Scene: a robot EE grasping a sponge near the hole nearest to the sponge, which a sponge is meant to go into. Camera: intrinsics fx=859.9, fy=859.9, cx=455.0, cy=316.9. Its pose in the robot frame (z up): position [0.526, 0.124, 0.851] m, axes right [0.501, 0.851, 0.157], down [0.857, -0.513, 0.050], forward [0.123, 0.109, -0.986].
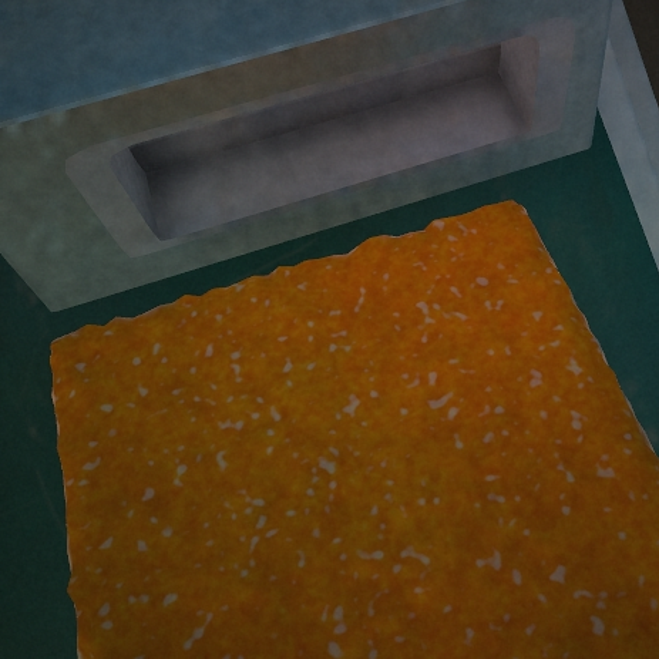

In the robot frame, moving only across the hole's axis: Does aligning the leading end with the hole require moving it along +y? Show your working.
Move right ≈ 13.5 mm, along [0.20, 0.98, 0.03]
Move farther from the camera ≈ 0.7 mm, along [0.56, -0.09, -0.82]
y: 13.5 × 0.98 + 0.7 × -0.09 = 13.2 mm
Final answer: Yes

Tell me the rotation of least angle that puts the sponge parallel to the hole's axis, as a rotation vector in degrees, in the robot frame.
[1, 4, 0]

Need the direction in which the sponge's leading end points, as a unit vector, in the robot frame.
[-0.76, 0.17, -0.62]

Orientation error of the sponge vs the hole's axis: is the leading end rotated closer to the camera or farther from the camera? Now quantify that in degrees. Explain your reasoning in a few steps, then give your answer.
If it were straight, the sponge would be seen about 57° from end-on
It's seen about 53° from end-on
Its back end leans 57 - 53 = 4° closer to the camera, so its leading end points farther from the camera
Final answer: 4 degrees farther

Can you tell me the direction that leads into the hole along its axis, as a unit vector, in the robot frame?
[-0.80, 0.18, -0.57]

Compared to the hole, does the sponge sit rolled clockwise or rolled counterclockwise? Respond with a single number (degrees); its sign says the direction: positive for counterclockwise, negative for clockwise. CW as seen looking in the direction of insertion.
-1
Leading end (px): [306, 300]
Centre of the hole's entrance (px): [341, 140]
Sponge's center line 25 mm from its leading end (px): [350, 443]
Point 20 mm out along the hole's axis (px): [376, 231]
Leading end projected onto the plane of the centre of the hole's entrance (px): [262, 162]
